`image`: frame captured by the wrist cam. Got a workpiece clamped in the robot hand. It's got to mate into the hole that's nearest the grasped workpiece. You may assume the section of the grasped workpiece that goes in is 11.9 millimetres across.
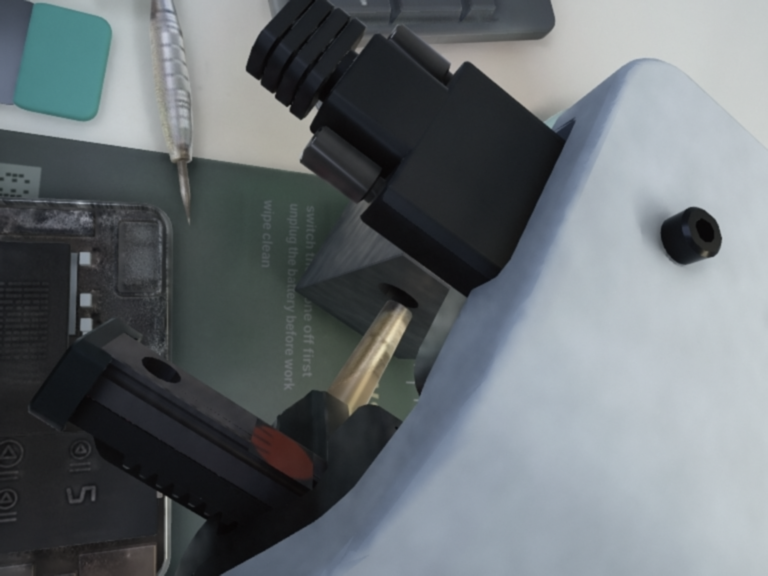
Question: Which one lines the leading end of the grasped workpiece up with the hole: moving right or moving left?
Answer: Left
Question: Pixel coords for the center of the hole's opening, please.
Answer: [398, 295]
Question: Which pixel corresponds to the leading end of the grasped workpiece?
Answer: [400, 308]
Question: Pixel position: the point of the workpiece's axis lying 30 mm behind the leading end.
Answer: [350, 392]
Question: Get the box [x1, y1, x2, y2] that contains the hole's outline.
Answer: [377, 282, 418, 308]
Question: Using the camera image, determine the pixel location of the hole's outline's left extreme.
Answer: [377, 284]
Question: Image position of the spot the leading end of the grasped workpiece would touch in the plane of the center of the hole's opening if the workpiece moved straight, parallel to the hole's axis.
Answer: [403, 301]
